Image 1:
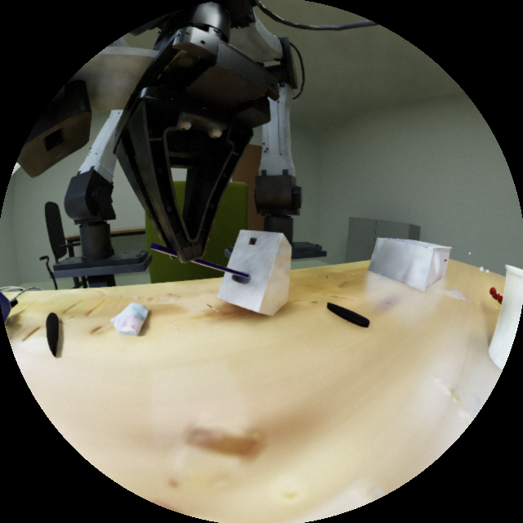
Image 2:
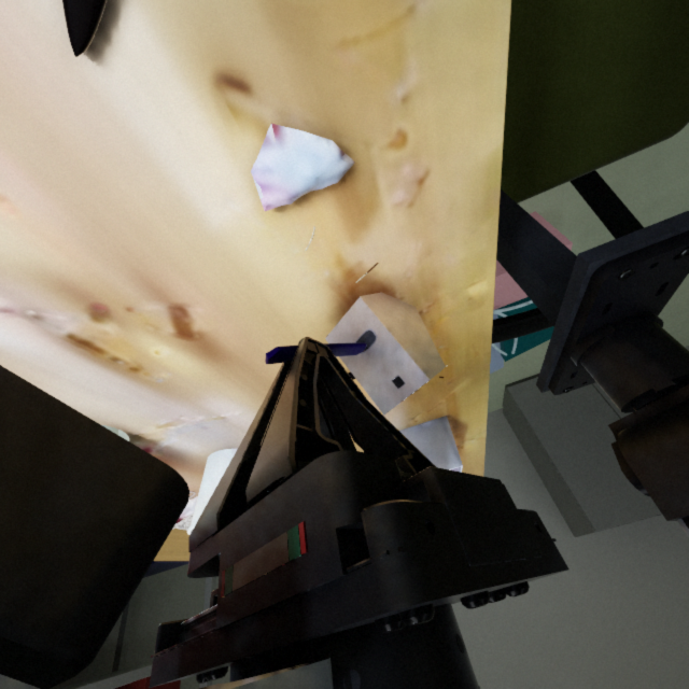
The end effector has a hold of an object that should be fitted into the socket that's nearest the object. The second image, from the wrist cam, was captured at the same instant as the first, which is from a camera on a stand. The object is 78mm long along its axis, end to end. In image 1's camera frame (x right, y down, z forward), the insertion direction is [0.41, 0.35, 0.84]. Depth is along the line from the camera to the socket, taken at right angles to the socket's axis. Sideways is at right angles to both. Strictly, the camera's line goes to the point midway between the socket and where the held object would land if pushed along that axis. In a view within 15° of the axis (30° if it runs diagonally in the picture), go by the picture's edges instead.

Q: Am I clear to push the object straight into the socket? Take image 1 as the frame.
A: Not yet. Swing the object's rear end 9.0° up in the image and 6.9° toward the camera, pivoting on its leading end. Move the object 3.2 mm down in the image and 4.0 mm away from the camera. Then guide it straight in.
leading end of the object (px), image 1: [246, 275]
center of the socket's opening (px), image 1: [240, 277]
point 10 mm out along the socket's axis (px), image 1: [233, 273]
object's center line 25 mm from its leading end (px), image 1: [222, 268]
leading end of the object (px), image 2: [363, 348]
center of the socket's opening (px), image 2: [365, 341]
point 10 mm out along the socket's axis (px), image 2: [356, 345]
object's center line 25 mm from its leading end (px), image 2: [340, 350]
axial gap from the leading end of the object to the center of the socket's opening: 0.2 mm
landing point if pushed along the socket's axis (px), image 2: [363, 348]
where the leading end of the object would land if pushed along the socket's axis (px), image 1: [246, 275]
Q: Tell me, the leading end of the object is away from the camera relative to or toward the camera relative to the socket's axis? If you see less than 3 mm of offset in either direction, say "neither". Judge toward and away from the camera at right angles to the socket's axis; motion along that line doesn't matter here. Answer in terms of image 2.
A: away
